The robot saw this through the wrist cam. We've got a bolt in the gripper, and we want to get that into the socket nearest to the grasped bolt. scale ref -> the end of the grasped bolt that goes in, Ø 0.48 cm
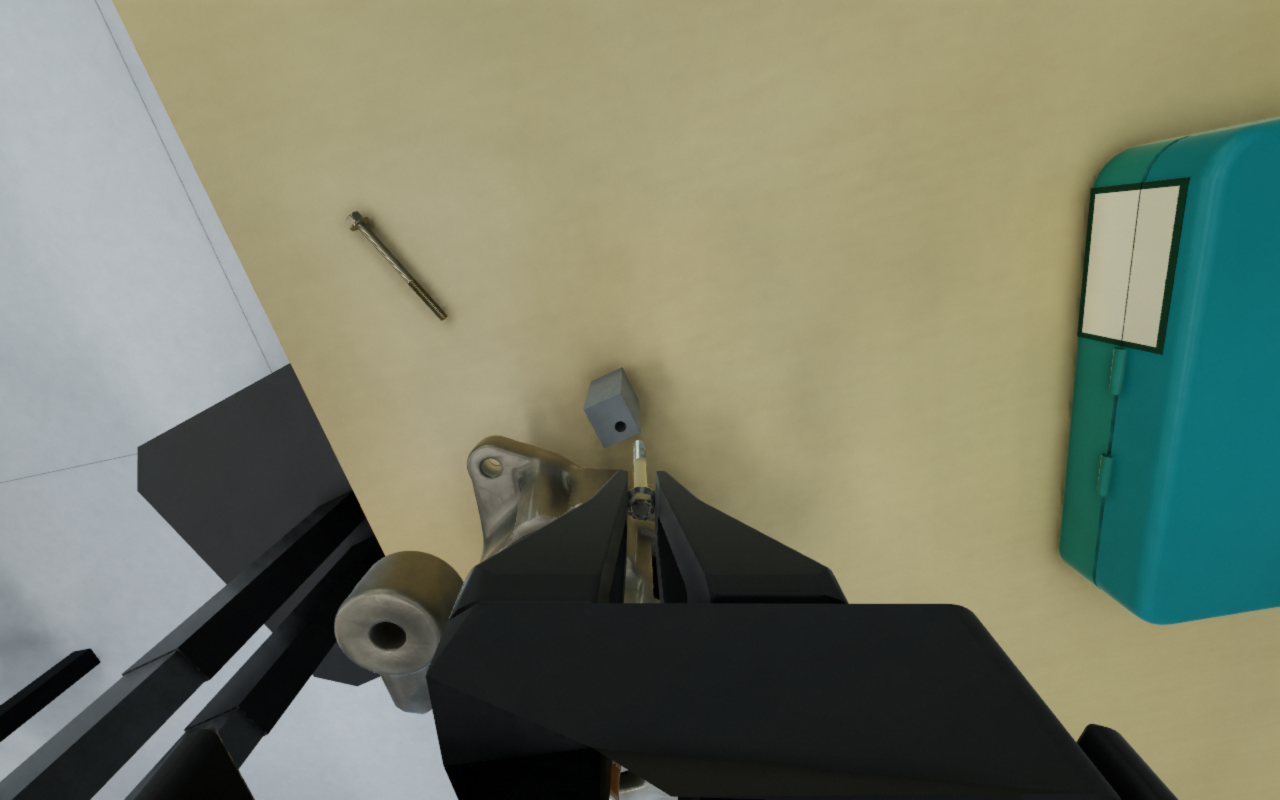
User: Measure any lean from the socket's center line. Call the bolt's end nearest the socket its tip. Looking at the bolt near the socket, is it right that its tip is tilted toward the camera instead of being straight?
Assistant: No
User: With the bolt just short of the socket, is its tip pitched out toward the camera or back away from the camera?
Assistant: Back away from the camera
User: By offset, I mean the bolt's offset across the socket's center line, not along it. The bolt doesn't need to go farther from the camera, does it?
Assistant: Yes, it does.
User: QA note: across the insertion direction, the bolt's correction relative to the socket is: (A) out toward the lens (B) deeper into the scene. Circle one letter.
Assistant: B
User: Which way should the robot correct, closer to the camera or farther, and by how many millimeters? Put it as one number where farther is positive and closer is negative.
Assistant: +3 mm
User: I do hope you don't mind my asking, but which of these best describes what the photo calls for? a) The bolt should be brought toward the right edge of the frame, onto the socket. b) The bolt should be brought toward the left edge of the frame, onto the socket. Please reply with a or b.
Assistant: b
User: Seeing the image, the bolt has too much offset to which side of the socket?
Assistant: The right
